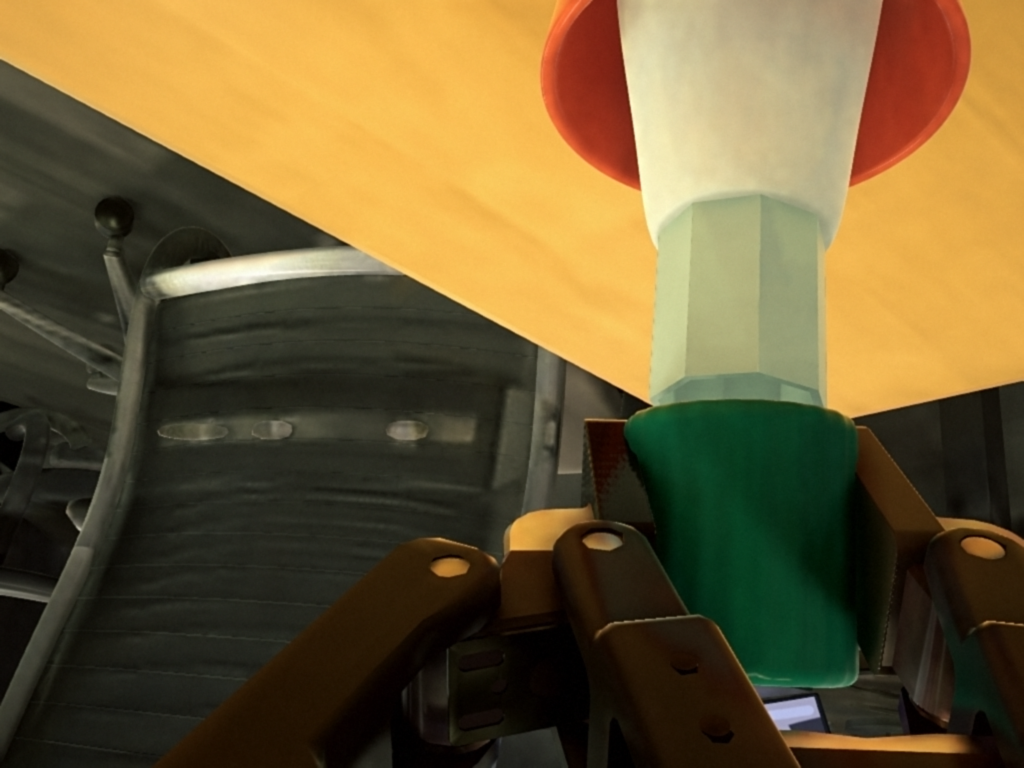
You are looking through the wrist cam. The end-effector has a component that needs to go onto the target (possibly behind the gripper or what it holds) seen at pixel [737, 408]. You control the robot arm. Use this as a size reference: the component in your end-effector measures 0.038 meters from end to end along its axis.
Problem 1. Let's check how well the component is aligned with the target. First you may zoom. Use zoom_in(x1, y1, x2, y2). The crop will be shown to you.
zoom_in(444, 180, 1024, 760)
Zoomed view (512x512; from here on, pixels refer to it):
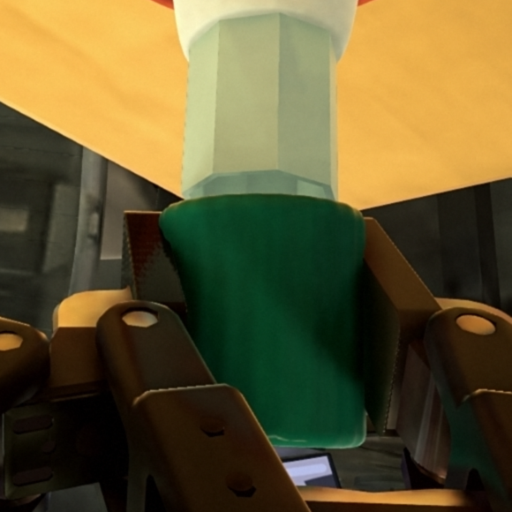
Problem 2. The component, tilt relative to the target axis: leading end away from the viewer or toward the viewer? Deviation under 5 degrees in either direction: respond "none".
Toward
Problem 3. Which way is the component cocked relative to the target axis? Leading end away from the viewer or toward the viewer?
Toward
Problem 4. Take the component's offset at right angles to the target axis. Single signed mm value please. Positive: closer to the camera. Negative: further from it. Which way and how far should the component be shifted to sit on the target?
-11
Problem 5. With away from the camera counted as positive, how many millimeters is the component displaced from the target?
-11 mm
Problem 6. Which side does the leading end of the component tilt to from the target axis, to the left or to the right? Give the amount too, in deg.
Left, 1 degree
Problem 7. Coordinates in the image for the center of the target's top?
(259, 202)
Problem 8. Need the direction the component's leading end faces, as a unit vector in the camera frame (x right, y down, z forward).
[0.05, -0.97, 0.22]
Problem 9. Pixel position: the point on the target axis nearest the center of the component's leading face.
(258, 234)
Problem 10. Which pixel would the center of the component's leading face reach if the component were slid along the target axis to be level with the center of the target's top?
(260, 178)
